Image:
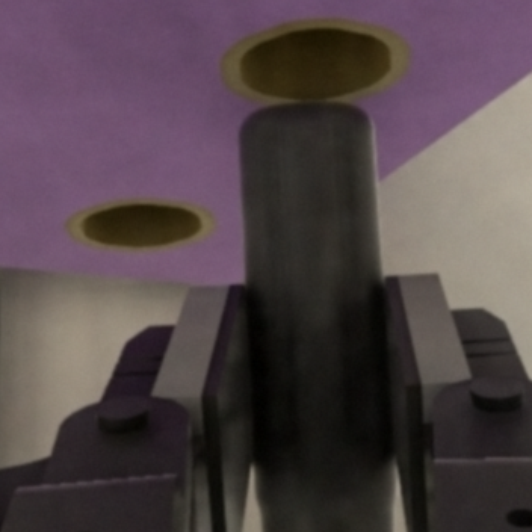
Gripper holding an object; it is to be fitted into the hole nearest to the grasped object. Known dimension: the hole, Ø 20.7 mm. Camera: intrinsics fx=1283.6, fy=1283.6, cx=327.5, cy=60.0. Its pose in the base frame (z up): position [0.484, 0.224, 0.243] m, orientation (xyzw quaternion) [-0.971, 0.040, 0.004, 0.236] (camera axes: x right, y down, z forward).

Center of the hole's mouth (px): (315, 66)
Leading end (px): (304, 105)
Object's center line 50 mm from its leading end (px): (327, 505)
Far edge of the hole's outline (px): (317, 100)
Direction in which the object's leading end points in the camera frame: [-0.06, -0.99, 0.15]
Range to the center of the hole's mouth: 16.9 cm
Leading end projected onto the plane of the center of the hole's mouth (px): (301, 67)
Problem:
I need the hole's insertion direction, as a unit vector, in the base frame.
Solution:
[0.00, 1.00, 0.00]
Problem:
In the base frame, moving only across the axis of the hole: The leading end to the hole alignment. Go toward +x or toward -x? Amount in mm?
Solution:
+x, 1.9 mm
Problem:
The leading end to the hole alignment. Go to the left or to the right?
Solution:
Right
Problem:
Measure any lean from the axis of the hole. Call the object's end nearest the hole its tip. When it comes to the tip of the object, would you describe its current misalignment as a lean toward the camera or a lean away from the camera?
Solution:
Toward
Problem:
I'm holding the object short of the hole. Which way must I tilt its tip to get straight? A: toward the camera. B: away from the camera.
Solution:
B
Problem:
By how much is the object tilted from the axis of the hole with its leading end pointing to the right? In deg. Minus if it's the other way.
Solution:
1
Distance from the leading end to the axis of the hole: 1.9 mm
